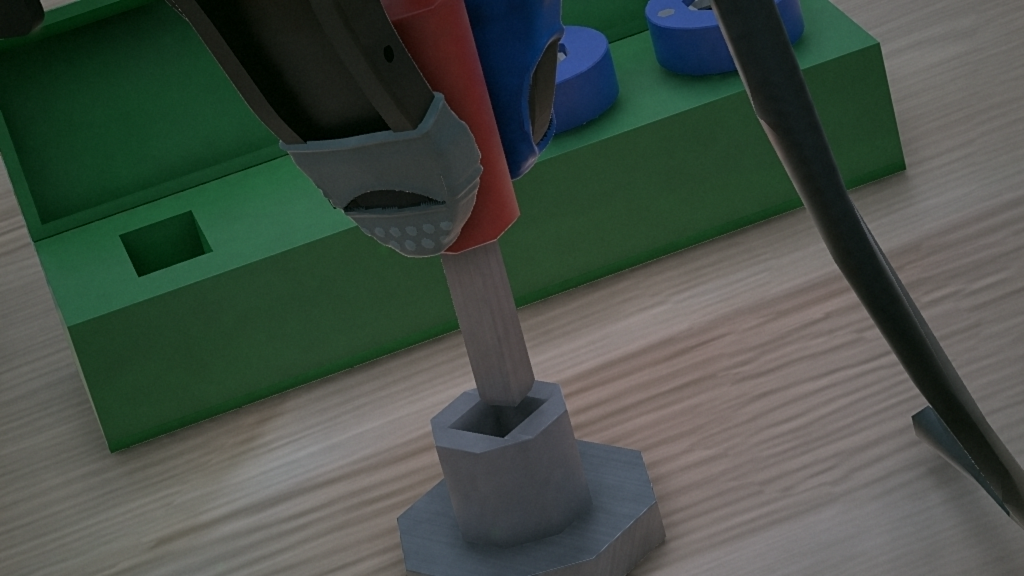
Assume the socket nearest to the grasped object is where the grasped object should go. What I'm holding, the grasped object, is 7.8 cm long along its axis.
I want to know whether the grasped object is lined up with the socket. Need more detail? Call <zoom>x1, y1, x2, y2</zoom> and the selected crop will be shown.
<zoom>370, 270, 640, 540</zoom>
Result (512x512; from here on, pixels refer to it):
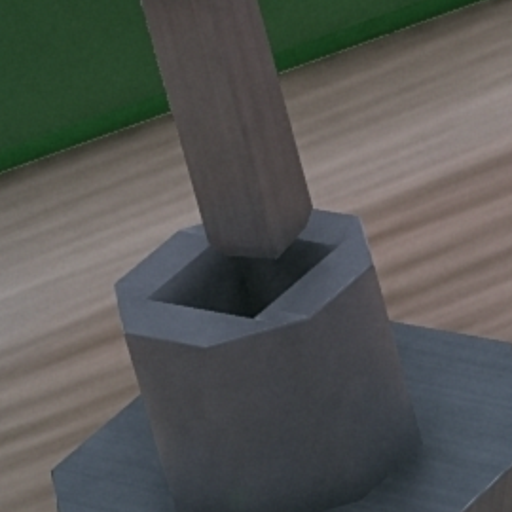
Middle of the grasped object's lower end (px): (265, 242)
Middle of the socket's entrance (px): (242, 272)
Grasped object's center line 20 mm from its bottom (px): (214, 56)
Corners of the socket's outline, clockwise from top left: (154, 297), (232, 231), (330, 248), (252, 315)
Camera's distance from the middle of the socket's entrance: 58.1 cm
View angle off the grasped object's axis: 62.2°
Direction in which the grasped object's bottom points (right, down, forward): [0.23, 0.87, 0.44]
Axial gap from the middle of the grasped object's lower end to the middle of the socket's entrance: 2.0 mm
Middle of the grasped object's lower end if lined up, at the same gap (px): (237, 254)
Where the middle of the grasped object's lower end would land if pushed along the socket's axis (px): (270, 261)
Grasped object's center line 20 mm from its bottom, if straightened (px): (213, 56)
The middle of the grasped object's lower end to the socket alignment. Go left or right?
Left
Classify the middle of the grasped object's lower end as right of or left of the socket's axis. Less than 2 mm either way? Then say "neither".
Right
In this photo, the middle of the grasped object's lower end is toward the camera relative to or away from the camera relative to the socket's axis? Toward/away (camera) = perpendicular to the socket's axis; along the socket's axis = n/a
Away
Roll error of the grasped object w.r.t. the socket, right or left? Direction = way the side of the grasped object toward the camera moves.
Right
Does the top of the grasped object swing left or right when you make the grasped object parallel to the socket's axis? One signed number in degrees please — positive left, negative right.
0.3
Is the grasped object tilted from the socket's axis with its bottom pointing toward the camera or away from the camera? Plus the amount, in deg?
0.0°
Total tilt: 0.3°
